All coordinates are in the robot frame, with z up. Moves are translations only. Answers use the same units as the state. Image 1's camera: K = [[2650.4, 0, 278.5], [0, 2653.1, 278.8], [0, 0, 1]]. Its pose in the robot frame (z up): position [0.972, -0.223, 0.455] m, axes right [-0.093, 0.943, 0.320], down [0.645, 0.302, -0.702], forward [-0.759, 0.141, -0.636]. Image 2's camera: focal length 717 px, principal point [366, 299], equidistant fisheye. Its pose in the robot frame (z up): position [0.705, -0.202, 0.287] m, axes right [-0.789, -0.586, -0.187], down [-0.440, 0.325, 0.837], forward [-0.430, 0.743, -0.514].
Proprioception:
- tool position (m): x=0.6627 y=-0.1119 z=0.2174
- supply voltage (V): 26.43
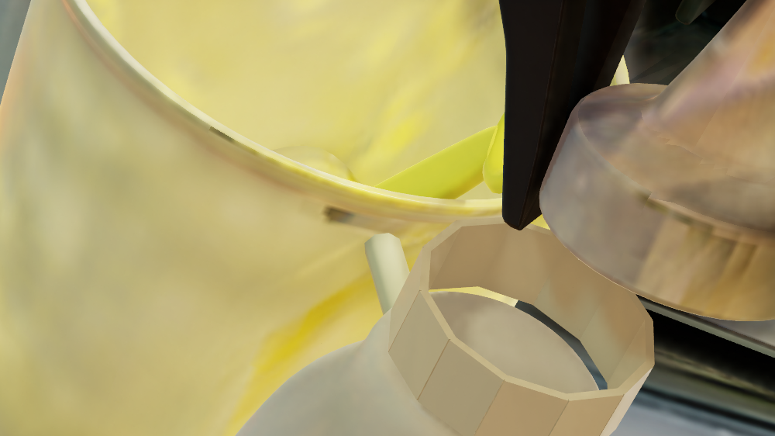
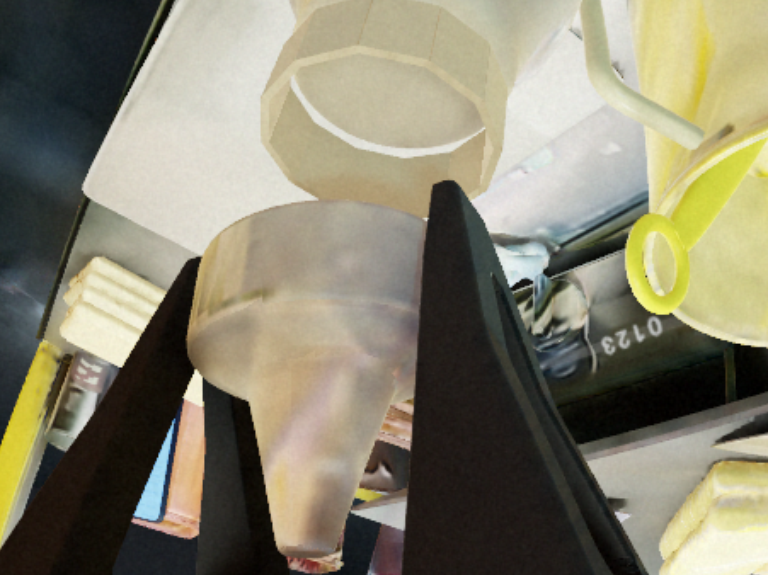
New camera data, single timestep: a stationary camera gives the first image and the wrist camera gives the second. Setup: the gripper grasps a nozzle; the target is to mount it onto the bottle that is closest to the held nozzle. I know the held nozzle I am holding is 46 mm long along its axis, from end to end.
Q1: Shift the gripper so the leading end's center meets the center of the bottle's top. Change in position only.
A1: x=0.0063 y=-0.0164 z=-0.0146
